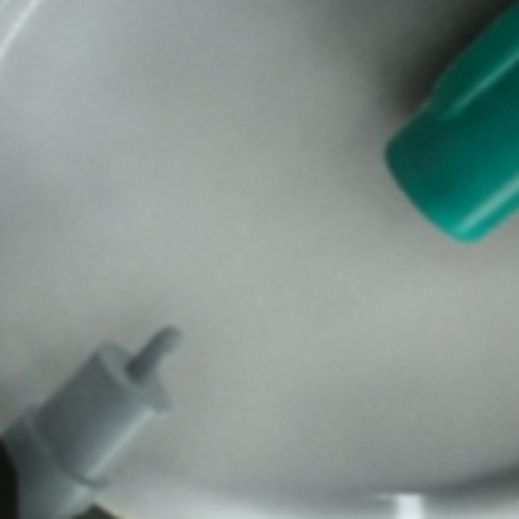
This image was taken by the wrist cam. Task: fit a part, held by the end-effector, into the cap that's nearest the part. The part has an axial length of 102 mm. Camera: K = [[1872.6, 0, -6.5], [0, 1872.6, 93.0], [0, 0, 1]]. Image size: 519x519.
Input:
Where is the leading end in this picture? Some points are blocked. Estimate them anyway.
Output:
(179, 329)

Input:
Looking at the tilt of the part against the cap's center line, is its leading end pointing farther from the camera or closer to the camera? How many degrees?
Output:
farther, 10.4°

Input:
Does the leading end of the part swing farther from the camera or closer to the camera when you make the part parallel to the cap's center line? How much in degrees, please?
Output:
closer, 10.4°

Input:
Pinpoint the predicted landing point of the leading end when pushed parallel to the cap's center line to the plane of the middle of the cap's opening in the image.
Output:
(373, 155)

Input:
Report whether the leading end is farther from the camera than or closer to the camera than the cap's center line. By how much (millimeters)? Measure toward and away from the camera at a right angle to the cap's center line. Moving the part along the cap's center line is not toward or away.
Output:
closer, 4.9 mm

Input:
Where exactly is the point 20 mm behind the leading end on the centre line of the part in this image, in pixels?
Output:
(47, 469)

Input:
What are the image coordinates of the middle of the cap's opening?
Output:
(430, 191)

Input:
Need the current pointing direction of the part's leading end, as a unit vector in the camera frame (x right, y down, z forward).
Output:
[0.63, -0.73, -0.26]

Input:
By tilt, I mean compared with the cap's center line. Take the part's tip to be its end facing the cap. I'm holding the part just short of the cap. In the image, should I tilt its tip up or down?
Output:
Down

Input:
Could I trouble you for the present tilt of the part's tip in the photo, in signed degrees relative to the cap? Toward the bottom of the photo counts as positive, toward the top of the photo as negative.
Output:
-4.5°

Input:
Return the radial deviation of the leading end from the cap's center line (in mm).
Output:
7.6 mm
